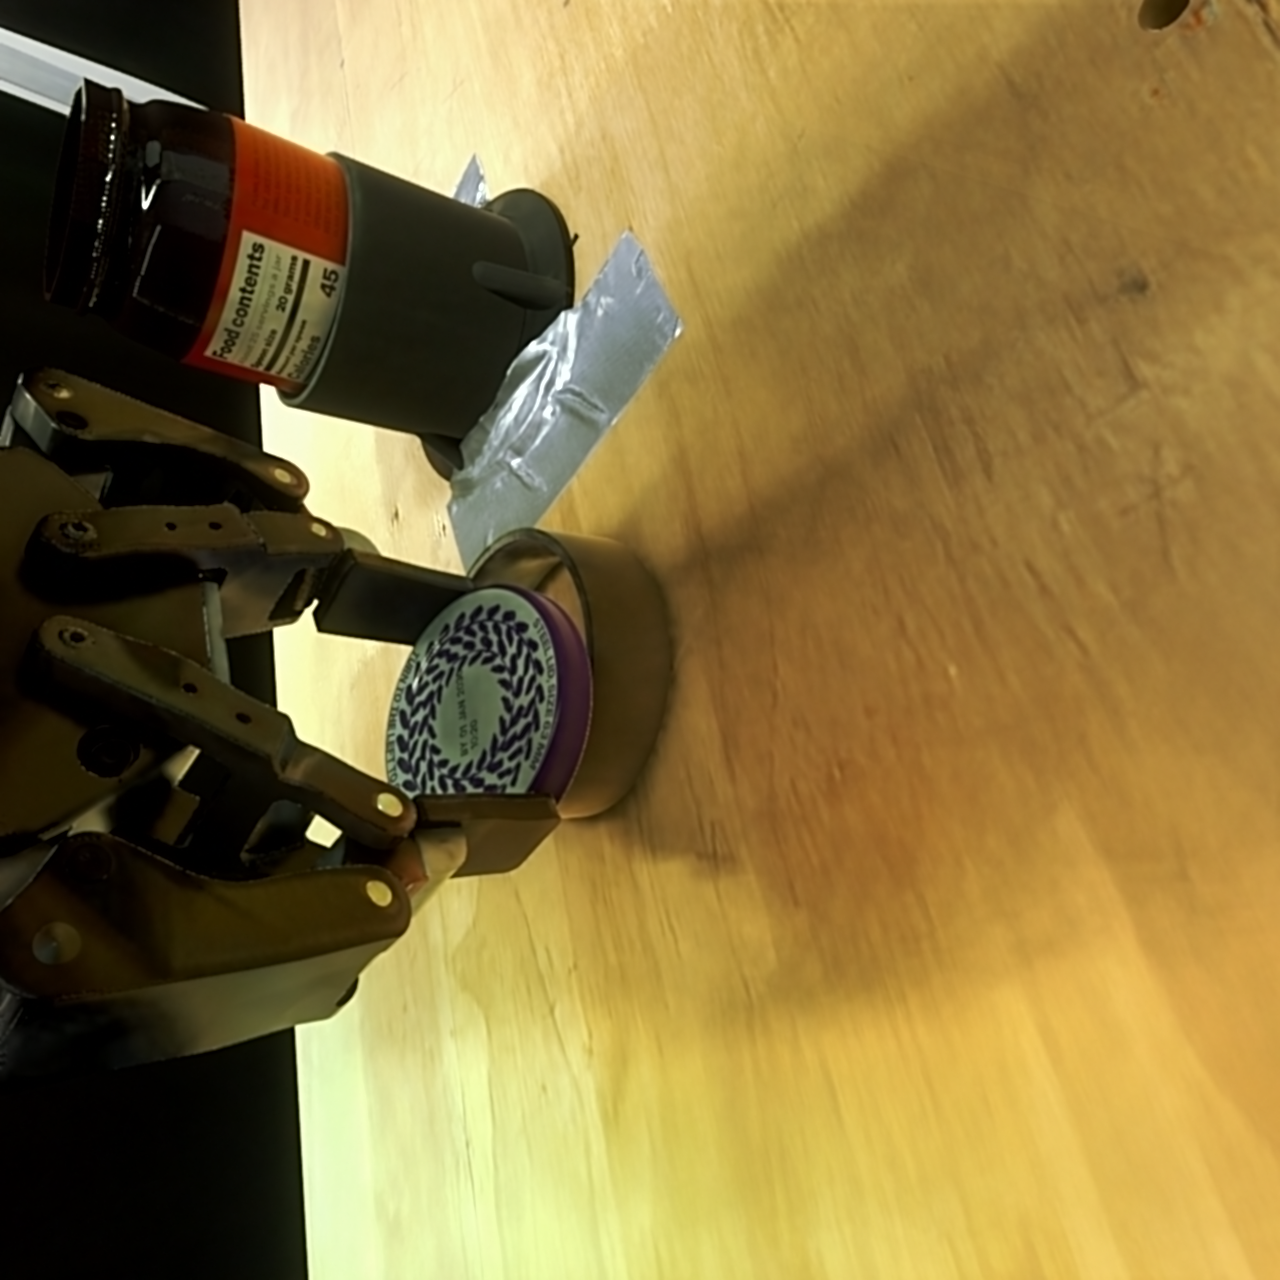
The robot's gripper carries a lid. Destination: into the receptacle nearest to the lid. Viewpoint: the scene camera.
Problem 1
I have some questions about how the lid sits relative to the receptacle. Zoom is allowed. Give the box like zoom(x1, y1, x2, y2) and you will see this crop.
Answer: zoom(200, 300, 900, 1000)
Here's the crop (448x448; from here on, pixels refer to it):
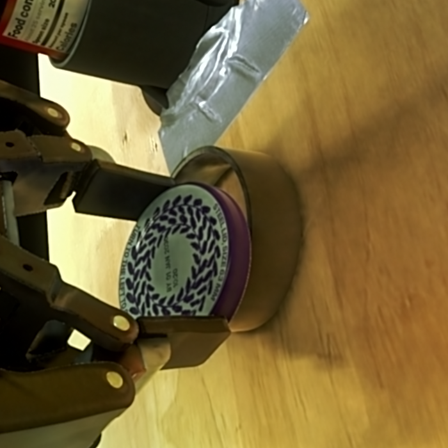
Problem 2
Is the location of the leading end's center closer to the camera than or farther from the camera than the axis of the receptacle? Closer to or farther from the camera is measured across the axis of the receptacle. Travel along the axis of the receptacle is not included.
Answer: closer
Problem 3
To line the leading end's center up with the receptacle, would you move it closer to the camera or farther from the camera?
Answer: farther
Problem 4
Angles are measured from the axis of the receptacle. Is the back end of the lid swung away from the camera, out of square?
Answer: No
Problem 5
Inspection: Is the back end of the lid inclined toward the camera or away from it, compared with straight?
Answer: The back end is inclined 9° toward the camera.
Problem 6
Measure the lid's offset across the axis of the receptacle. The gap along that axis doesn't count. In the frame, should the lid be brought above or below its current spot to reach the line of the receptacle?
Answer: Above
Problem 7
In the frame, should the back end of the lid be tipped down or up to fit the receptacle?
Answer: down
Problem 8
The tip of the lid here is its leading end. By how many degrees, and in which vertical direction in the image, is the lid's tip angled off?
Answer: 9° down
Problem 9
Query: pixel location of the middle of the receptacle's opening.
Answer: [196, 239]
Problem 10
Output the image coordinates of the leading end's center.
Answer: [188, 269]
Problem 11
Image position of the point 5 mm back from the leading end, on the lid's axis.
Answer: [178, 266]
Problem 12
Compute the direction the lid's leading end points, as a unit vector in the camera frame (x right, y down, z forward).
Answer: [0.64, 0.26, 0.72]
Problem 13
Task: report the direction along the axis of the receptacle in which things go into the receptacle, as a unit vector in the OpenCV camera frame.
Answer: [0.77, 0.10, 0.63]
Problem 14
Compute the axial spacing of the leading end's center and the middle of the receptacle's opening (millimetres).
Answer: 18.3
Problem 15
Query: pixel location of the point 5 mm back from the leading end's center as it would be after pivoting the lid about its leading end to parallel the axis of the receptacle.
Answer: [176, 268]
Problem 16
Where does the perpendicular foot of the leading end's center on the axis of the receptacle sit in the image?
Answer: [158, 236]
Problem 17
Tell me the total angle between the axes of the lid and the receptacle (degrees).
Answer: 13
